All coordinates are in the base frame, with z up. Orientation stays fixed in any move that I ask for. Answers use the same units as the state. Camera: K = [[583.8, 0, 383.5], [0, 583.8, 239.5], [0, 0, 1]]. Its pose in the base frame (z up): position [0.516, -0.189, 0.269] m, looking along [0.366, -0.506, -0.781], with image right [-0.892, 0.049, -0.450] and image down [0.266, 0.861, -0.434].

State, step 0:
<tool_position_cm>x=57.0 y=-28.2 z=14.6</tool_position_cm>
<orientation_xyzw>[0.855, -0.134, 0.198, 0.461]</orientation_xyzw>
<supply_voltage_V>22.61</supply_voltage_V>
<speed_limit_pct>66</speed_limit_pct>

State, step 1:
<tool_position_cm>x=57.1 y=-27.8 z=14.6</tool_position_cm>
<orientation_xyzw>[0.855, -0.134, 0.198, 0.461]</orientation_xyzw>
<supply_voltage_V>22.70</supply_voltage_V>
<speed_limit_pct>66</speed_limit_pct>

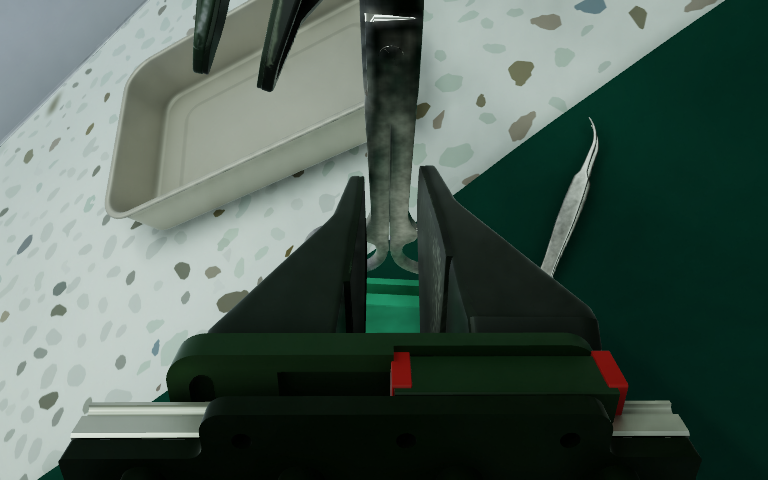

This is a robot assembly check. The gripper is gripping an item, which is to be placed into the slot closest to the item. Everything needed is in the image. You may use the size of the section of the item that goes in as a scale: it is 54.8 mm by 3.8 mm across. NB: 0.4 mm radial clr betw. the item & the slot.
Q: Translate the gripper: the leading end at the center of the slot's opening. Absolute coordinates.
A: x=57.4 y=-27.7 z=13.5
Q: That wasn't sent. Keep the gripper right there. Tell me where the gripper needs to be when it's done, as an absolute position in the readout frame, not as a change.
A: x=57.1 y=-27.8 z=14.6
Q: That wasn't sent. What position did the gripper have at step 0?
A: x=57.0 y=-28.2 z=14.6
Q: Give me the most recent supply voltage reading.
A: 22.70 V
